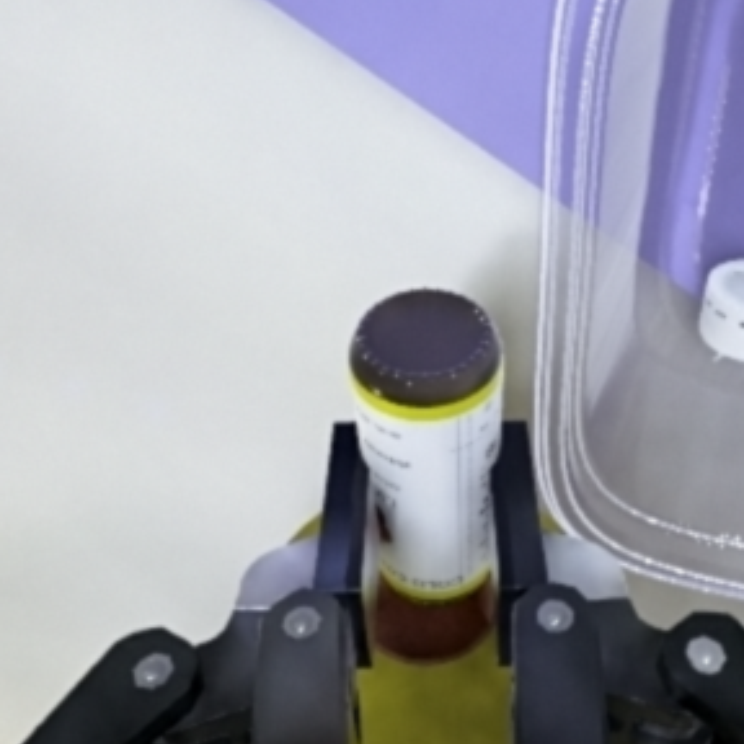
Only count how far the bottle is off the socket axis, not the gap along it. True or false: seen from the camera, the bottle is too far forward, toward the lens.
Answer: True
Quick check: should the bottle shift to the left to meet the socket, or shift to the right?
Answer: It should shift to the left.
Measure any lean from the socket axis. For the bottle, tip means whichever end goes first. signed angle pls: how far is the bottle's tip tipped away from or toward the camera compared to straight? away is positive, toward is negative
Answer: +6°
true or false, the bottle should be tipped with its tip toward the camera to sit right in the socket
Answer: true
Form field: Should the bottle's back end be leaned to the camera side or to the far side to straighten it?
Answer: The back end should be leaned 6° to the far side.
